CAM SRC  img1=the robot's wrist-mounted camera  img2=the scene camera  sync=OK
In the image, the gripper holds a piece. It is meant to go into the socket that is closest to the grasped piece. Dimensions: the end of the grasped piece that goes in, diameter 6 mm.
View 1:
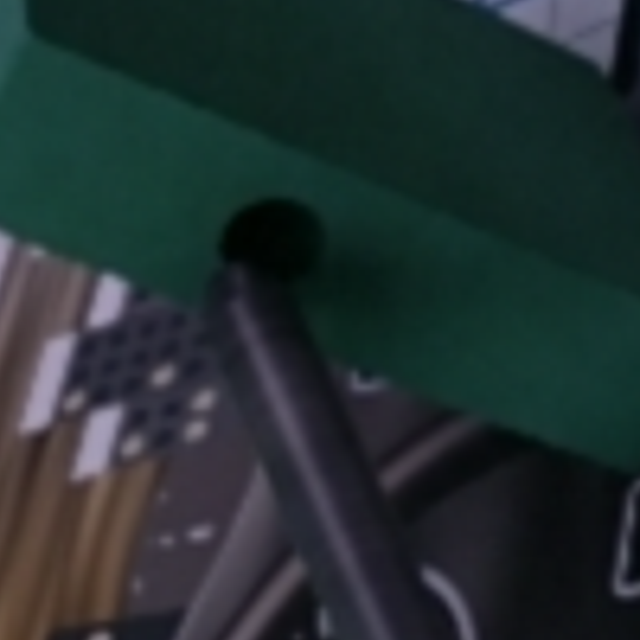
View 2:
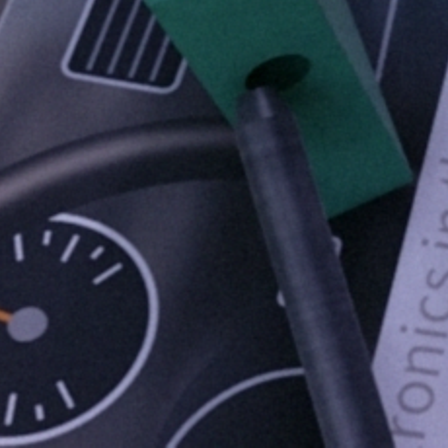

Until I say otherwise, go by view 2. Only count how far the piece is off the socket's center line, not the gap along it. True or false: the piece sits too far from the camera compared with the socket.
False

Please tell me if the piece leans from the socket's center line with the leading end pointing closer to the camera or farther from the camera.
closer

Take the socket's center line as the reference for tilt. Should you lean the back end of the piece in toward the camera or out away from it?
toward
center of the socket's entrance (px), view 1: [273, 243]
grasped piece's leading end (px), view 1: [236, 282]
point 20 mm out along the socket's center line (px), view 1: [328, 451]
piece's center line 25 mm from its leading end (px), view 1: [376, 598]
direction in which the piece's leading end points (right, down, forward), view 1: [-0.37, -0.67, 0.65]
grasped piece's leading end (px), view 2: [255, 94]
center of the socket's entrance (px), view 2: [278, 74]
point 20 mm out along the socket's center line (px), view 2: [335, 241]
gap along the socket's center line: 2.1 mm
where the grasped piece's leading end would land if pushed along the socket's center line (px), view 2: [250, 77]
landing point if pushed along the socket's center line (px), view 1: [231, 263]
